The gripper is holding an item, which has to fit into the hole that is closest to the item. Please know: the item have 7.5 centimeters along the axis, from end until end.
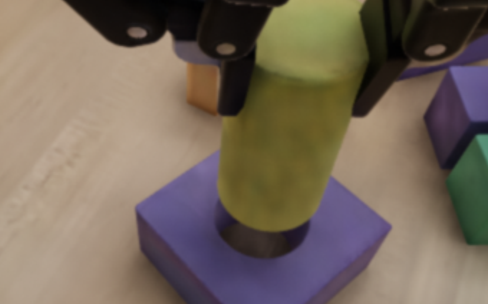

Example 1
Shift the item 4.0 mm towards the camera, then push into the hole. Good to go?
Not yet. That move goes the wrong way. Move the item 4.0 mm away from the camera. Then push it straight in.
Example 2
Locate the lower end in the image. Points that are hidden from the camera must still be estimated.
(269, 186)
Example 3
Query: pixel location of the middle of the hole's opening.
(261, 216)
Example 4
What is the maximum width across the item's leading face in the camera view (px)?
105 px
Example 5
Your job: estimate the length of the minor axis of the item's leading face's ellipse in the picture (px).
86 px
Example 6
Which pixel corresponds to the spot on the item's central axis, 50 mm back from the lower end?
(289, 94)
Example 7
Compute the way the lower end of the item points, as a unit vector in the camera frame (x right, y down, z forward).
[0.01, 0.57, 0.82]
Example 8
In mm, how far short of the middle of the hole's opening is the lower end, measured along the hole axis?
27.0 mm
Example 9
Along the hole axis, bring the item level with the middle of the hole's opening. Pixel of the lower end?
(260, 224)
